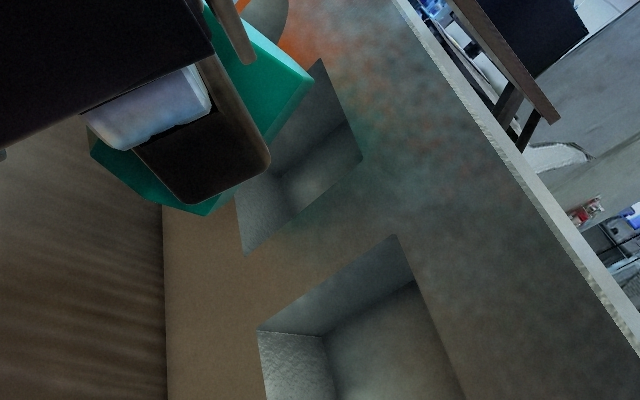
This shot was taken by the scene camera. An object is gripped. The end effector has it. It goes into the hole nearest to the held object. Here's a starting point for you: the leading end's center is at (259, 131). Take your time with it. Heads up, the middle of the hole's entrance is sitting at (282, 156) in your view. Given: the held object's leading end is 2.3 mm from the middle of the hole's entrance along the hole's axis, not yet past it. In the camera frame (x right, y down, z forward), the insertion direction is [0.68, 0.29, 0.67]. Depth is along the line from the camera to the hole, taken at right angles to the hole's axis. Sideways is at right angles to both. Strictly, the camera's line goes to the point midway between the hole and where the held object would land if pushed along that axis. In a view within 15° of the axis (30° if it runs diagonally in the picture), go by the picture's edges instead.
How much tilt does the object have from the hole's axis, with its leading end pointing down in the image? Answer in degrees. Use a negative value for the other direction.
0
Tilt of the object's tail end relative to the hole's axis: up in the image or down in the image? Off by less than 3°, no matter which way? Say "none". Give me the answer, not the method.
none
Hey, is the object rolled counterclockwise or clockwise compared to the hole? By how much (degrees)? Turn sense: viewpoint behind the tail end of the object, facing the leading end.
counterclockwise, 16°
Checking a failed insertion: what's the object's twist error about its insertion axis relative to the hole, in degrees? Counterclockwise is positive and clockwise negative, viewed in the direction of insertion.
16°
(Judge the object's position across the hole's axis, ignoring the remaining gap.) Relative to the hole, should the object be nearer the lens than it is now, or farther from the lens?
Nearer
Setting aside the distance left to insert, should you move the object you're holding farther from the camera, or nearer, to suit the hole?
Nearer
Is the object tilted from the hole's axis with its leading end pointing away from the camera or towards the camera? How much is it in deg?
away, 1°
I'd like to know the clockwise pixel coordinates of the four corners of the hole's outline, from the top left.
(320, 56), (364, 159), (244, 258), (227, 154)
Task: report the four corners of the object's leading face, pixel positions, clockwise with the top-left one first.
(290, 56), (318, 83), (229, 206), (211, 170)
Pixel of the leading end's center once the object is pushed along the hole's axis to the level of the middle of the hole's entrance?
(266, 134)
